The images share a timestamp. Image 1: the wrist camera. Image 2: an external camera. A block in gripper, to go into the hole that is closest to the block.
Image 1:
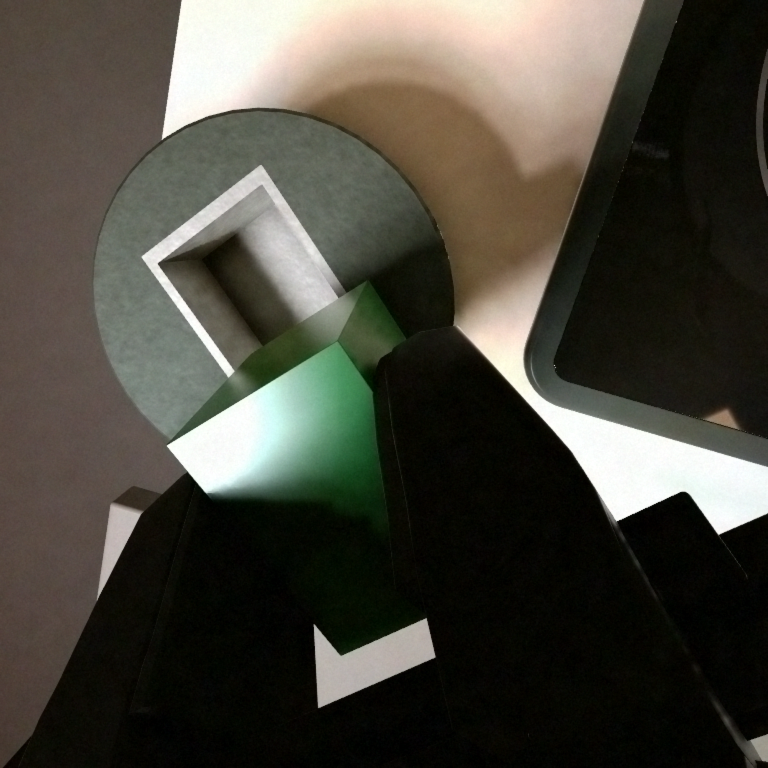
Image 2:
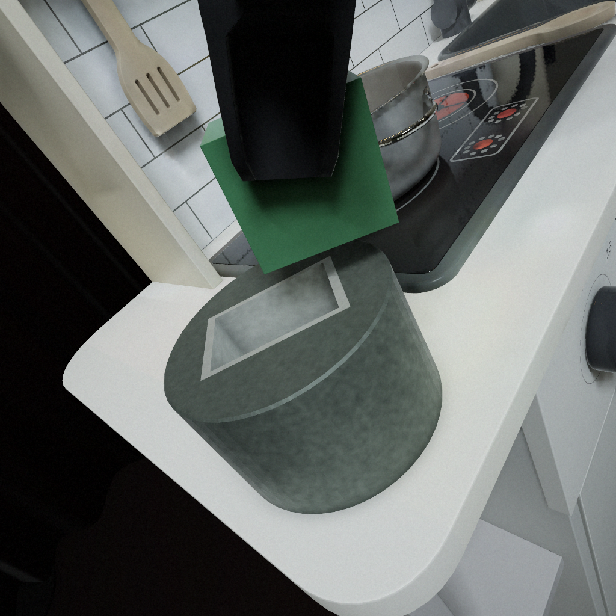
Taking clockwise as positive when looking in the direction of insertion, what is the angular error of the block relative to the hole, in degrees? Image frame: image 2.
2°
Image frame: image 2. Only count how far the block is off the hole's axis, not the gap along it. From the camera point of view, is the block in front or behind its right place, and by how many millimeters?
Behind, 5.7 mm
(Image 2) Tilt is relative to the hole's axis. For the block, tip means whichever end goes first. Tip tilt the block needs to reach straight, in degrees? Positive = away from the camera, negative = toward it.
-3°
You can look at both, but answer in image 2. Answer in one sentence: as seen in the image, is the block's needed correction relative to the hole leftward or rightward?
Its needed correction is leftward.
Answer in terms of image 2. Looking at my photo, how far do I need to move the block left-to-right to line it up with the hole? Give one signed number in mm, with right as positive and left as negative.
-26.3 mm
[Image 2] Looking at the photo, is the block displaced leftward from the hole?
No
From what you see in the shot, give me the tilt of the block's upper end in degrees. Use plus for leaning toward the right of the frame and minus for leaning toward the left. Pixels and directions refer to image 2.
6°
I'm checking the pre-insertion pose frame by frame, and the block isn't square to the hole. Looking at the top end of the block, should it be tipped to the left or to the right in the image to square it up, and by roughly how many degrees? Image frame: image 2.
To the left, about 6°
